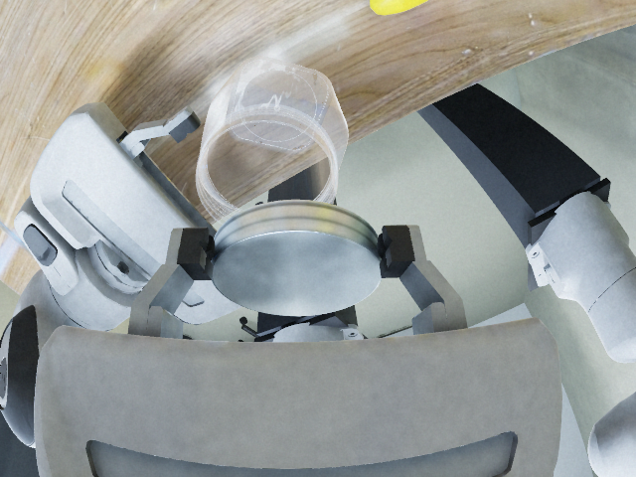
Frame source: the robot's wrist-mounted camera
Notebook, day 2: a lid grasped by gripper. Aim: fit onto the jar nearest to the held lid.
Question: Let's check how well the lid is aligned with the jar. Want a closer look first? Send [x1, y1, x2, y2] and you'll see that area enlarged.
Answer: [170, 40, 520, 390]
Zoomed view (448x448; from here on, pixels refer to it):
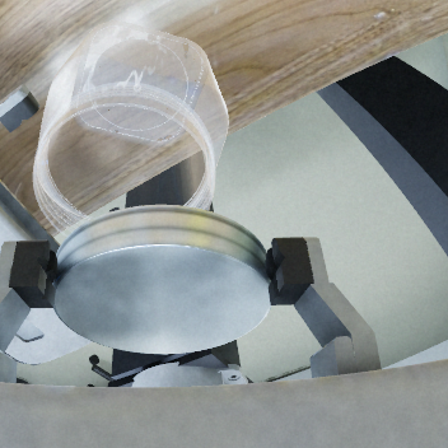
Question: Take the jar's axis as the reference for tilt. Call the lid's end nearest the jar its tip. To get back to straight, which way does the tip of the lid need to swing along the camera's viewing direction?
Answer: Away from the camera
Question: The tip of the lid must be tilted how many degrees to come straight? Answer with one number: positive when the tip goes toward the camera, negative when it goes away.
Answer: -9.6°
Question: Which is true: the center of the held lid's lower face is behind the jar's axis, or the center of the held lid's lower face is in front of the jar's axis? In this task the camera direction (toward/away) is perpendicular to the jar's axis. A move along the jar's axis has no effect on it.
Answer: behind
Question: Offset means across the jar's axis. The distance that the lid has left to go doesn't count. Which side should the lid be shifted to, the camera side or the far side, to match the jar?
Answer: The camera side, 20.7 mm.
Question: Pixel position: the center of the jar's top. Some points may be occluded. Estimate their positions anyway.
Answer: (122, 189)
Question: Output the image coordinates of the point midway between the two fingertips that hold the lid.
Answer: (160, 243)
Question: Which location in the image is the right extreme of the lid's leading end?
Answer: (265, 282)
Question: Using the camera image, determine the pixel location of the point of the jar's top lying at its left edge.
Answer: (32, 186)
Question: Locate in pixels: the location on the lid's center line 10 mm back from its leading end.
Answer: (161, 301)
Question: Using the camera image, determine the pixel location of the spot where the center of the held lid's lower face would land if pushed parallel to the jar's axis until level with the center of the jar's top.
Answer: (161, 229)
